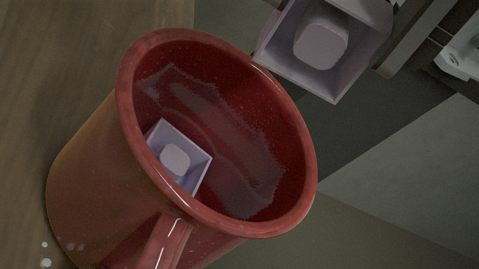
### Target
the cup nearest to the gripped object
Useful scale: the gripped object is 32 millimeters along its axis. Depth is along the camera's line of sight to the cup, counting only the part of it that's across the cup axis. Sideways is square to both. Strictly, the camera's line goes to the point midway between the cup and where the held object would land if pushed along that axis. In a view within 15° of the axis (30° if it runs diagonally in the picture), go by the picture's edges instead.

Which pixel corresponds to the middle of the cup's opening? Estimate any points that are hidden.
(229, 122)
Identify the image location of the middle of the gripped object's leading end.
(297, 67)
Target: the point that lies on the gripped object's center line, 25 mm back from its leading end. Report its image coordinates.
(337, 11)
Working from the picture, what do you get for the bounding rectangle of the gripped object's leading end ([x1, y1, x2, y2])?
[251, 30, 338, 105]
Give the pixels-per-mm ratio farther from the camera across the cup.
1.6
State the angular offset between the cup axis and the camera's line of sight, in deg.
52°
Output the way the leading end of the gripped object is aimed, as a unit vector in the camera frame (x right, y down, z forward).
[-0.44, 0.62, 0.65]
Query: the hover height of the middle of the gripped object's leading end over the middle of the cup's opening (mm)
37.6 mm
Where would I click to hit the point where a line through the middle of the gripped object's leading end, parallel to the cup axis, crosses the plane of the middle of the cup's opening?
(231, 123)
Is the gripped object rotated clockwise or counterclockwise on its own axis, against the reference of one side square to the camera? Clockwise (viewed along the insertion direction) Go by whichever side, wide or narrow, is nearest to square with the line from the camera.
Counterclockwise
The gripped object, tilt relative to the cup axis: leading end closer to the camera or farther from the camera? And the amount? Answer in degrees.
Farther, 3°
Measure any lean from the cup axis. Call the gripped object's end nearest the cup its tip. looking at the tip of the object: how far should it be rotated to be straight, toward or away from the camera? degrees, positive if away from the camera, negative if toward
-3°
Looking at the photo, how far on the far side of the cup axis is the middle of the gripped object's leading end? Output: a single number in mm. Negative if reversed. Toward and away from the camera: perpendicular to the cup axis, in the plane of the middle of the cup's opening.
+0.6
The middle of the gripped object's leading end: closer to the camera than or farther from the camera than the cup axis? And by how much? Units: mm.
Farther, 0.6 mm
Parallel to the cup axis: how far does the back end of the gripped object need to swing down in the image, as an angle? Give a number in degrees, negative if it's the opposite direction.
+12
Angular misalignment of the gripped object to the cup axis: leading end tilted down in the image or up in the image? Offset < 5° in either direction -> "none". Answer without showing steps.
Down
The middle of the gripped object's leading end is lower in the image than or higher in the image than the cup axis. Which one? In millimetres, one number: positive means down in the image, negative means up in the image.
+0.9
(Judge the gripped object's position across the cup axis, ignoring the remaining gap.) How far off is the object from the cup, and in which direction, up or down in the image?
0.9 mm down
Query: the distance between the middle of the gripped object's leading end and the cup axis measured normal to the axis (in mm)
1.1 mm
